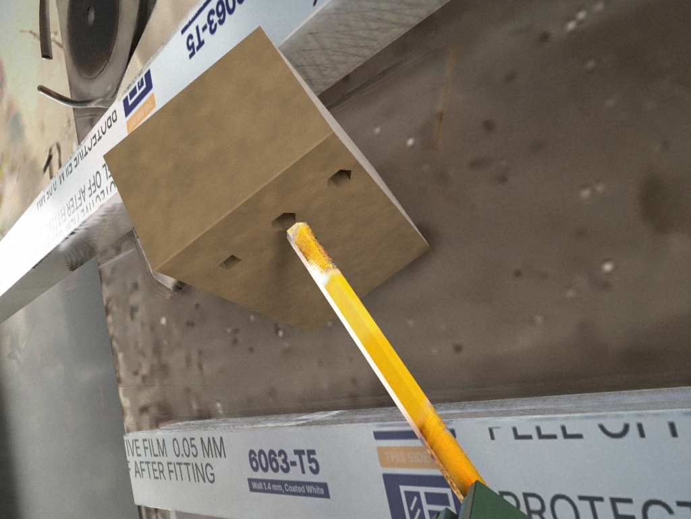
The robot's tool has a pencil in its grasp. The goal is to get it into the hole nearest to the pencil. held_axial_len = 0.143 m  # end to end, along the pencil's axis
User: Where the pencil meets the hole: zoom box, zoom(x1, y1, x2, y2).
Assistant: zoom(210, 150, 370, 310)
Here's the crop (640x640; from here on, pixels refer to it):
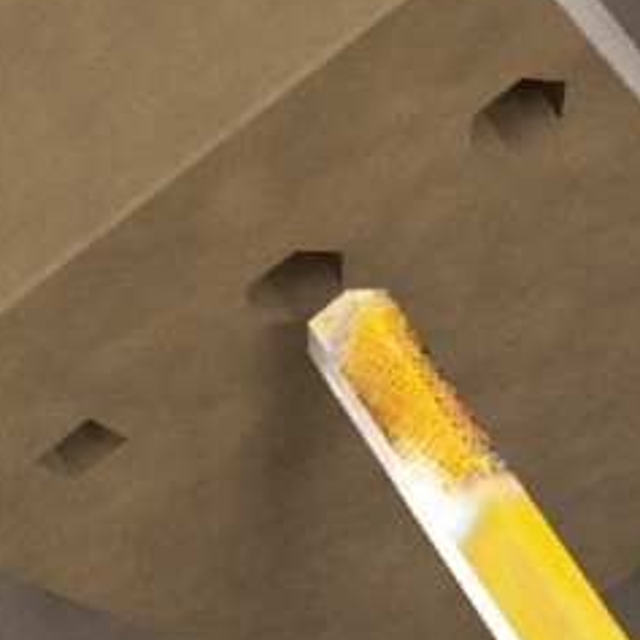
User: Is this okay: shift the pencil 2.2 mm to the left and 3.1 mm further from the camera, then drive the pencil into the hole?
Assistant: Not yet. Tilt the pencil's tail end 2.6 degrees to the left, pivoting on its leading end. Then make that move, and push it straight in.
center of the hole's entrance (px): (295, 287)
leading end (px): (346, 321)
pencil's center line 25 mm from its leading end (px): (503, 554)
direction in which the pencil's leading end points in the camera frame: [-0.51, -0.73, 0.44]
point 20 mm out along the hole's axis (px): (404, 472)
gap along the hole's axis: 7.1 mm
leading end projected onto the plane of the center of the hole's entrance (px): (308, 256)
